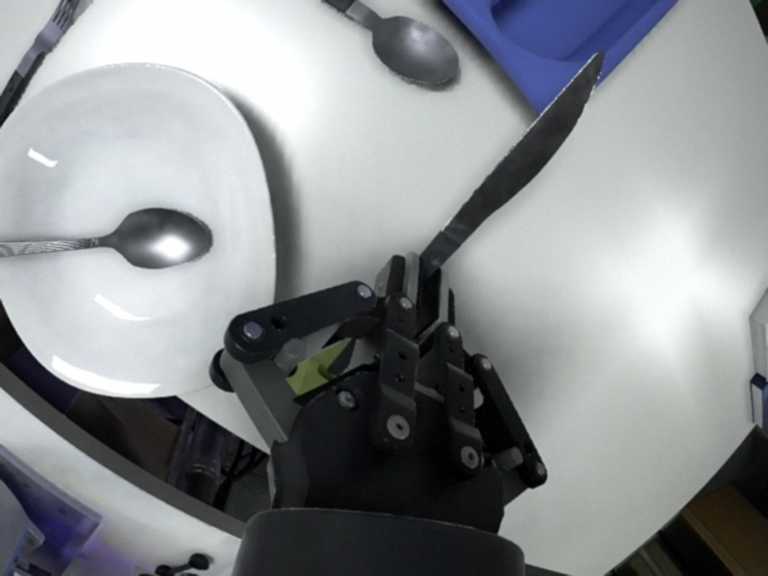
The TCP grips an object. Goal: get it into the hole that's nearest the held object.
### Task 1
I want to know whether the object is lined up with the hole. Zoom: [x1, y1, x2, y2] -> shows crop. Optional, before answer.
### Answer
[290, 330, 390, 430]
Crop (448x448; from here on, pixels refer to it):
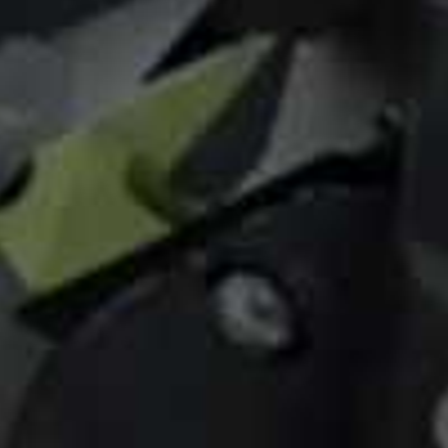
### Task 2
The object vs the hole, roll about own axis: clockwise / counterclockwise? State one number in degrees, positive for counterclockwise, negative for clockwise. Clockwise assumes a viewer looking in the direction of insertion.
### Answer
-1
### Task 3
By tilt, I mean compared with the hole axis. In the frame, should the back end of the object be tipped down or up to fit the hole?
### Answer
down
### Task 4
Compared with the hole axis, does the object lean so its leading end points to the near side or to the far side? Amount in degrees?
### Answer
far side, 2 degrees
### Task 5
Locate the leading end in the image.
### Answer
[189, 192]
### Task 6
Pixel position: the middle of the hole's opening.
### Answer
[162, 195]
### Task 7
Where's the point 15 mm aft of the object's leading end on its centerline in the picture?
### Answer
[244, 130]
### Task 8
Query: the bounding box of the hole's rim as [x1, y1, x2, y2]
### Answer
[122, 151, 202, 235]
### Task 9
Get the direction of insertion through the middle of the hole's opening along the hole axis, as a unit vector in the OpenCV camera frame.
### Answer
[-0.72, 0.49, 0.50]
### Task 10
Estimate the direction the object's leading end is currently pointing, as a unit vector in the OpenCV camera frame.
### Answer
[-0.56, 0.67, 0.49]
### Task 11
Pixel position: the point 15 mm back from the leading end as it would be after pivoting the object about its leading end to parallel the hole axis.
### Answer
[263, 150]
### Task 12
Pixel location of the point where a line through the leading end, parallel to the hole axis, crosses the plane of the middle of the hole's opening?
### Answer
[170, 202]
